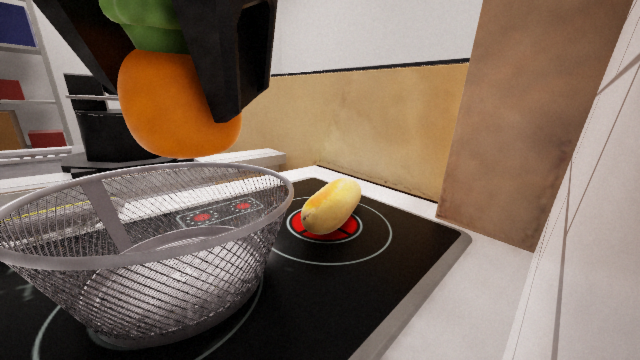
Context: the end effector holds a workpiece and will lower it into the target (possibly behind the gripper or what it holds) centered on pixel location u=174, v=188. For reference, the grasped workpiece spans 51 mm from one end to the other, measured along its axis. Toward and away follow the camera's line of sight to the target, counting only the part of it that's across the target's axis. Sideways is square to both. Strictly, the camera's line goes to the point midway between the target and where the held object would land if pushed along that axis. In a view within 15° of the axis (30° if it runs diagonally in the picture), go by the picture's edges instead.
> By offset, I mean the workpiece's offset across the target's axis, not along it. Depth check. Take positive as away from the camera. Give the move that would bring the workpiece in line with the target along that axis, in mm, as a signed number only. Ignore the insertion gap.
+26.9

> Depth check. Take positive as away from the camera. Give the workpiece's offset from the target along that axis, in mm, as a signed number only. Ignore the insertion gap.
-26.9

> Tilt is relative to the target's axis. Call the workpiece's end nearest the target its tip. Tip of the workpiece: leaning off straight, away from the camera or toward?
Away

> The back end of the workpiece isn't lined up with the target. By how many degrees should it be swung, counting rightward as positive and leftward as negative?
+2.9°

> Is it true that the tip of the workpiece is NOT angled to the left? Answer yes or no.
yes

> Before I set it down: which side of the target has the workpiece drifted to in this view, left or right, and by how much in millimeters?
Right, 10.4 millimeters

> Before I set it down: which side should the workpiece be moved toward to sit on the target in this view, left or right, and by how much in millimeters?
Left, 10.4 millimeters

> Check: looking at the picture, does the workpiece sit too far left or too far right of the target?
Too far right
